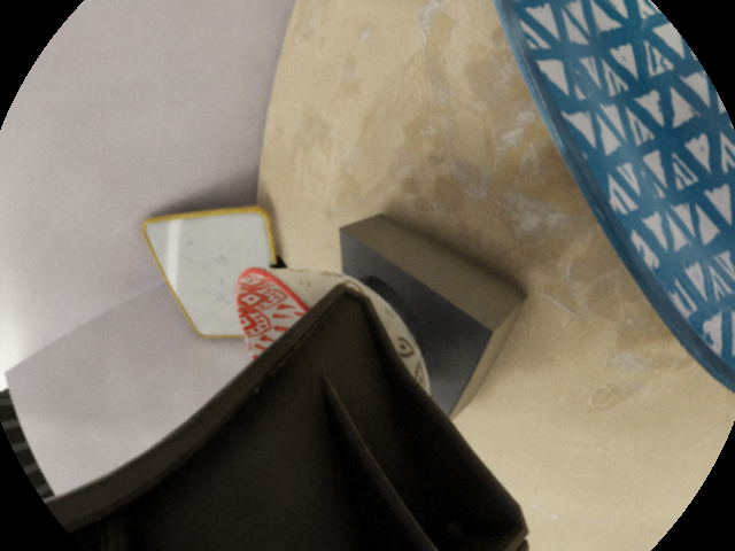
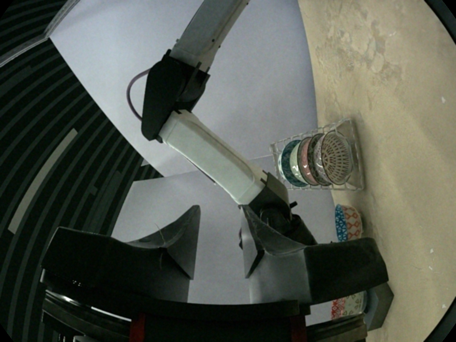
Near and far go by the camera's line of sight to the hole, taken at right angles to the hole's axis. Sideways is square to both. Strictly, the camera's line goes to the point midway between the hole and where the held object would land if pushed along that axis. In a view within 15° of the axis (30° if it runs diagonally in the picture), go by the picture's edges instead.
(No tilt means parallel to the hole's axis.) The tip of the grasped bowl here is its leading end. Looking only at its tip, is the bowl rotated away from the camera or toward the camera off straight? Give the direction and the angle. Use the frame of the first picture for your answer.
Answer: Away from the camera, 11°

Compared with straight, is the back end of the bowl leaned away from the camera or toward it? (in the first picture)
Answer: Toward the camera

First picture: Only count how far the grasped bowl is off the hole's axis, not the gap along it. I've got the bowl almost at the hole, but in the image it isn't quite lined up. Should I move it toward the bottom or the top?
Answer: top

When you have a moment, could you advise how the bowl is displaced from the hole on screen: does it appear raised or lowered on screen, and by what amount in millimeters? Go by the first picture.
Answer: Lowered, 5 mm

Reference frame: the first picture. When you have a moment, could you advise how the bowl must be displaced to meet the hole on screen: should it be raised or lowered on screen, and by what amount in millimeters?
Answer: Raised, 5 mm
